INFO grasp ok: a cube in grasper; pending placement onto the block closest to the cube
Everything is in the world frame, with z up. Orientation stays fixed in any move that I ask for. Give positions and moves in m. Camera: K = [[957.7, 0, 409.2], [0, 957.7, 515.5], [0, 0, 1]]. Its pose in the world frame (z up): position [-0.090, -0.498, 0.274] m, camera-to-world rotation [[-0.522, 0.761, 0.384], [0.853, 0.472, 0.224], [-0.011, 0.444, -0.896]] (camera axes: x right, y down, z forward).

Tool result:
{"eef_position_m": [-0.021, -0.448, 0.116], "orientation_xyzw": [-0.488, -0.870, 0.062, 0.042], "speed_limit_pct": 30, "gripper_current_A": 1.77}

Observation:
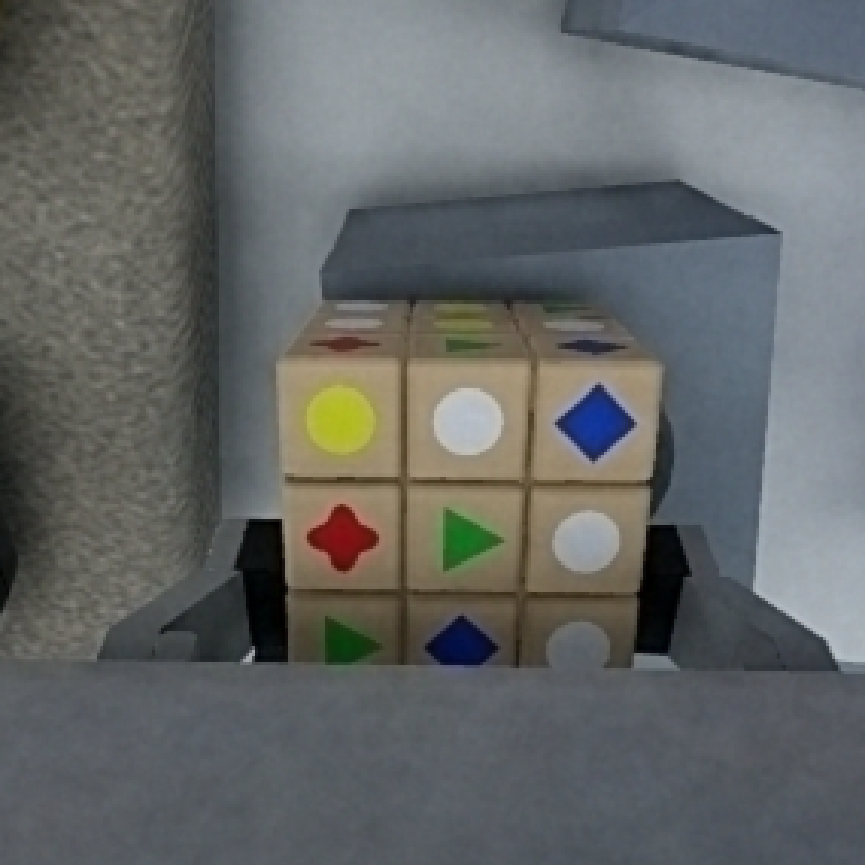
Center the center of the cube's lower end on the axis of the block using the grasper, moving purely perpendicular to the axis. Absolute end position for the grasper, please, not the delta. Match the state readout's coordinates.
[-0.025, -0.425, 0.116]
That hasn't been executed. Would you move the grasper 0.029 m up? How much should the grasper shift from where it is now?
[0.000, 0.000, 0.029]
